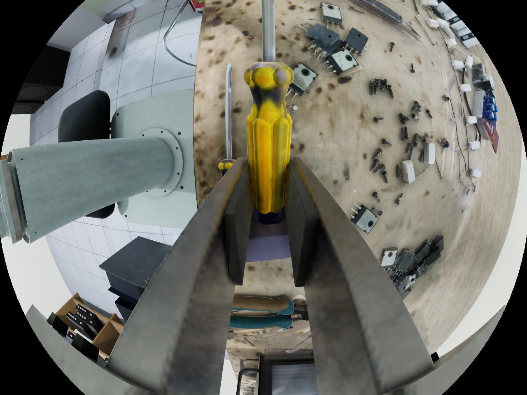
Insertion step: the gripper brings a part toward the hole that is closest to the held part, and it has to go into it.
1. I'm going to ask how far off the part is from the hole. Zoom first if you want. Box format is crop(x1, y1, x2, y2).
crop(150, 50, 350, 250)
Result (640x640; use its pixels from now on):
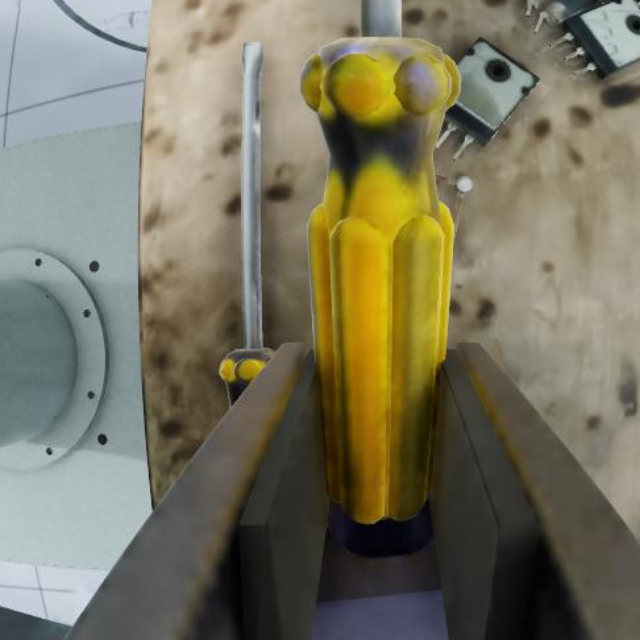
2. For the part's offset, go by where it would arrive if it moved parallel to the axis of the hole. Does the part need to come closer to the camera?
Yes.
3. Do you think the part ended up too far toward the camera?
No
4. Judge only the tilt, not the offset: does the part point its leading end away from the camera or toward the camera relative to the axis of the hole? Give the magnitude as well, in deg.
Away, 4.7°
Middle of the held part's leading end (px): x=379, y=495
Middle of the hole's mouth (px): x=383, y=518
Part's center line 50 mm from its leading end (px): x=380, y=200
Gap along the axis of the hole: 3.7 mm
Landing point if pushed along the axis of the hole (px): x=379, y=512
